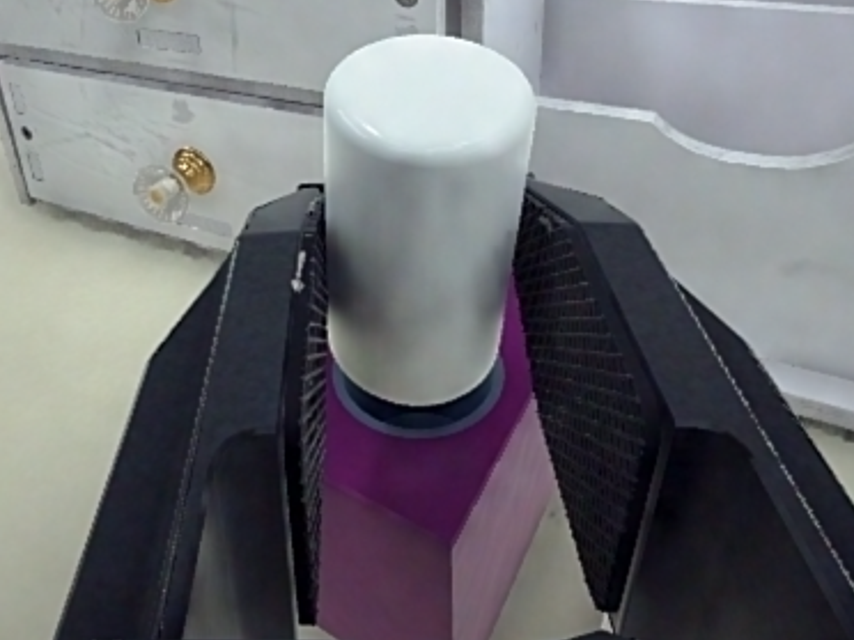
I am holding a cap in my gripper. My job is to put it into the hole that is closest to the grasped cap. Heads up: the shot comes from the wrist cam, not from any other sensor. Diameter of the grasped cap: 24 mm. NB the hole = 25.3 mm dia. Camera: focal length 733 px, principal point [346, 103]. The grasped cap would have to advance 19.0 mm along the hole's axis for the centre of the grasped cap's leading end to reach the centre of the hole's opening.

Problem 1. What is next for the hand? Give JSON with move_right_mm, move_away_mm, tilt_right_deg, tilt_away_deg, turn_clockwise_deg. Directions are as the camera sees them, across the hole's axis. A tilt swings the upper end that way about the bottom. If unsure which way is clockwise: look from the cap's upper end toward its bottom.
{"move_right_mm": 0.4, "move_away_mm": 12.0, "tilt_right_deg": -4, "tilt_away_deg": 11, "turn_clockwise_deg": 0}

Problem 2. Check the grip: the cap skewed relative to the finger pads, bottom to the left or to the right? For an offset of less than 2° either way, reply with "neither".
neither

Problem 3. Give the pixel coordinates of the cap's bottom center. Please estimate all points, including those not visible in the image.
[412, 329]

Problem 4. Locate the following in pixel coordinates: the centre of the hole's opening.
[417, 366]

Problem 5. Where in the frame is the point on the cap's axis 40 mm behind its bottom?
[428, 101]

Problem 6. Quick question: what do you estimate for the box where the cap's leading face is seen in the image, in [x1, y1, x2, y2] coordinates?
[328, 264, 498, 407]

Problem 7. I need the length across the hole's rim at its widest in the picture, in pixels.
152 px

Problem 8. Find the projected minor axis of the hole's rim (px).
113 px

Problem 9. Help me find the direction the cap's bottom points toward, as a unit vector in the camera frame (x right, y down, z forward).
[0.01, 0.81, 0.59]

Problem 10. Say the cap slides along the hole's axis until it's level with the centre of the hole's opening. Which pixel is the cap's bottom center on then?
[416, 425]
